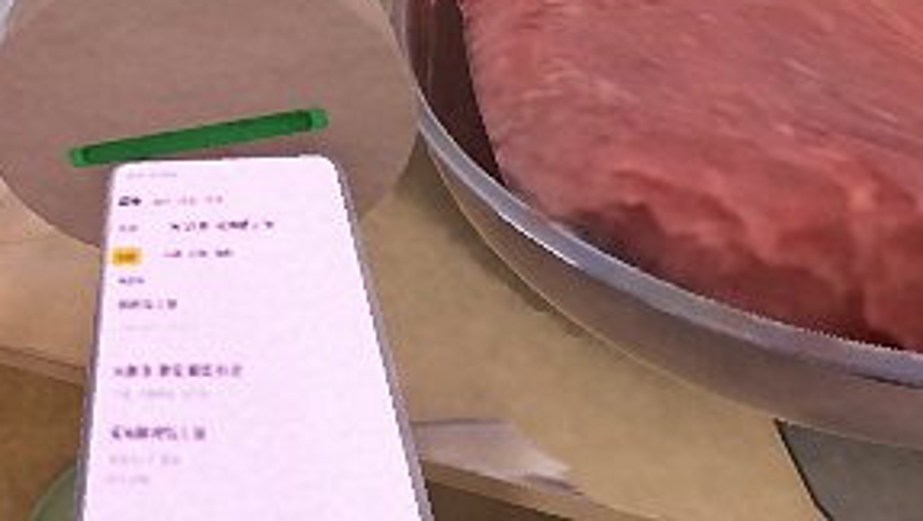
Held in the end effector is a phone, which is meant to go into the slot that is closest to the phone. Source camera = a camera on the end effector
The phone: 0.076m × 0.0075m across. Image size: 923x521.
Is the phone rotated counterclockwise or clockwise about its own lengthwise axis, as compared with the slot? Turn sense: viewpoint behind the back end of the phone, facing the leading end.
clockwise
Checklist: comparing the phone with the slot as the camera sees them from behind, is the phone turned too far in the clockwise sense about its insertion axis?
Yes
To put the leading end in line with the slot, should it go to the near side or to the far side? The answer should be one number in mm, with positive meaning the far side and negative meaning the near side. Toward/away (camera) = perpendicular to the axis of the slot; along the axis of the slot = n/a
-8.2
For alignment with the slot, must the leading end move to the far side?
no
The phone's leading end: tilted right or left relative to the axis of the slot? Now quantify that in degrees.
0.2 degrees left
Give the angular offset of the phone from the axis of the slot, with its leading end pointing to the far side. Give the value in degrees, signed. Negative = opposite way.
1.3
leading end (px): (222, 161)
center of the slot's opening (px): (193, 138)
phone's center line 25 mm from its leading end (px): (227, 225)
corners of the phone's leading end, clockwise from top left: (118, 158), (329, 149), (328, 164), (121, 172)
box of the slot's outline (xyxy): [78, 109, 313, 165]
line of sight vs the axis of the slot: 47.8 degrees
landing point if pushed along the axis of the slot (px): (222, 155)
